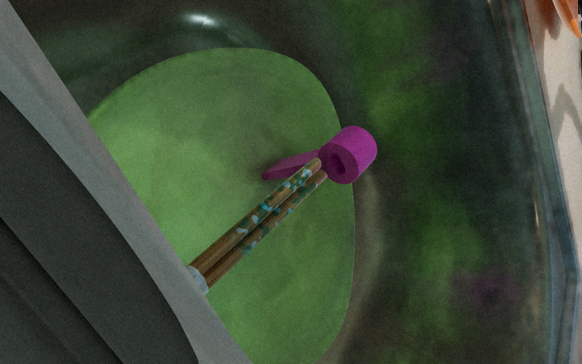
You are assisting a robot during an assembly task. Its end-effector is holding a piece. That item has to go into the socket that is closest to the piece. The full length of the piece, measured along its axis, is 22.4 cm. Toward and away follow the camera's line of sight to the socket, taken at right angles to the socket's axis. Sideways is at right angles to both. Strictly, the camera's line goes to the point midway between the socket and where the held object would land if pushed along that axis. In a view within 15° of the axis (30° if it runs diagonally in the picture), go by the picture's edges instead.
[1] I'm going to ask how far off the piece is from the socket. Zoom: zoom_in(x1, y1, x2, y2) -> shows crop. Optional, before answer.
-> zoom_in(230, 90, 360, 220)
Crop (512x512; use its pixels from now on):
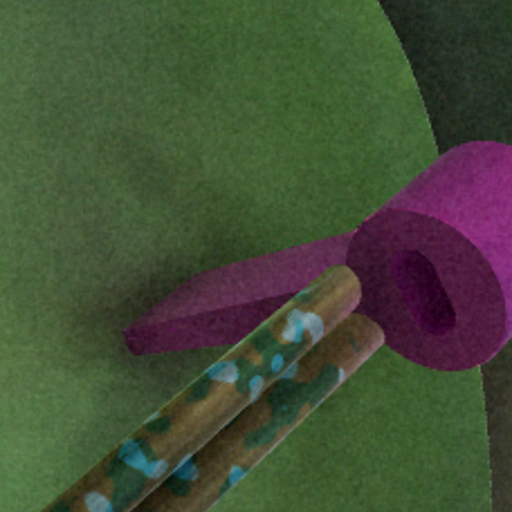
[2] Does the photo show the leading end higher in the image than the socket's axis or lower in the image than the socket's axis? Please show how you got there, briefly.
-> Leading end at [358, 304], socket at [423, 293]
Gap along the axis ≈ 14.7 mm
Pushed straight in, it lands at [411, 255]
Its miss has a component of 35.2 px up in the image
Scale that way ≈ 6.69 px/mm
Offset = 35.2 / 6.69 = 5.3 mm
=> Higher
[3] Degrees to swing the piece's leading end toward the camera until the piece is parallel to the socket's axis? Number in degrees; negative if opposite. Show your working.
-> If it were straight, the piece would be seen about 47° from end-on
It's seen about 46° from end-on
Its back end leans 47 - 46 = 1° toward the camera, so its leading end points away from the camera
=> +1
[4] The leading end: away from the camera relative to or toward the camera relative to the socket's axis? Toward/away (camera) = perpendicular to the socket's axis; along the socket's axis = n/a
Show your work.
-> Leading end at [358, 304], socket at [423, 293]
Gap along the axis ≈ 14.7 mm
Pushed straight in, it lands at [411, 255]
Its miss has a component of 17.4 px toward the camera
Scale that way ≈ 4.86 px/mm
Offset = 17.4 / 4.86 = 3.6 mm
=> Toward
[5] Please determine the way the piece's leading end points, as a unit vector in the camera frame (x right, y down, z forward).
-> [0.60, -0.51, 0.62]
